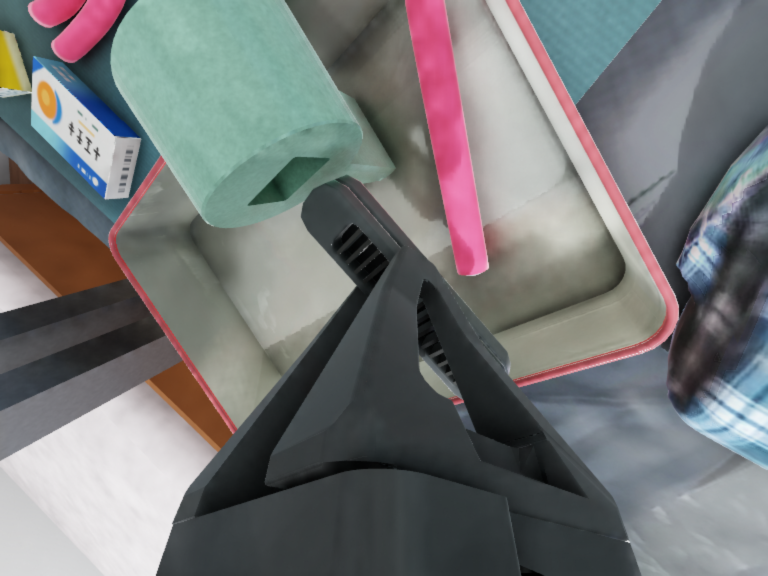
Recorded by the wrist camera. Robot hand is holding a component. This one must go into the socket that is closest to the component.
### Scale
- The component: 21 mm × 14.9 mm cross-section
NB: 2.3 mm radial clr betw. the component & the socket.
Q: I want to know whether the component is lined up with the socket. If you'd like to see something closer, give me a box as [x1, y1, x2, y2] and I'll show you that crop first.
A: [150, 70, 500, 420]
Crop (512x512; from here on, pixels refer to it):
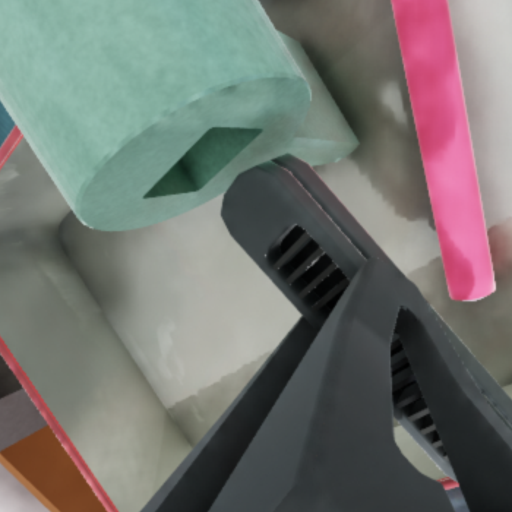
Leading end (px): (248, 176)
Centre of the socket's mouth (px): (203, 163)
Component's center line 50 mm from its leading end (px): (387, 334)
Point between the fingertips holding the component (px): (357, 300)
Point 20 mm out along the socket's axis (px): (251, 239)
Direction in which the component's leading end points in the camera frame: [-0.66, -0.75, -0.09]
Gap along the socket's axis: 0.0066 m
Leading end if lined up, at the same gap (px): (219, 188)
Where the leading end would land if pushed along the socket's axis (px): (233, 151)
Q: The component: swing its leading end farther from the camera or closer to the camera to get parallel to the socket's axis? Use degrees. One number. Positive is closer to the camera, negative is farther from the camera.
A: 0
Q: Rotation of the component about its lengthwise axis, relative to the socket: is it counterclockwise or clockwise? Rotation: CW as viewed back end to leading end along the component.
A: Counterclockwise
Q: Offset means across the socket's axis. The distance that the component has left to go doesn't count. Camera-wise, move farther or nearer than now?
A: Nearer
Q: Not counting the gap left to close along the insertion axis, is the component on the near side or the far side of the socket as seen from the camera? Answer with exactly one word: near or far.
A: far
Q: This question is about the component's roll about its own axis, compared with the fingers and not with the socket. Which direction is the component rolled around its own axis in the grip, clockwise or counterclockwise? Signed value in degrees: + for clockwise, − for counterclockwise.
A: -4
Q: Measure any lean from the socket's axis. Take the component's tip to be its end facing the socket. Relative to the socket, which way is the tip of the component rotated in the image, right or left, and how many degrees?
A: Left, 10 degrees
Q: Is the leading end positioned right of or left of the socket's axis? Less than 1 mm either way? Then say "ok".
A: Right
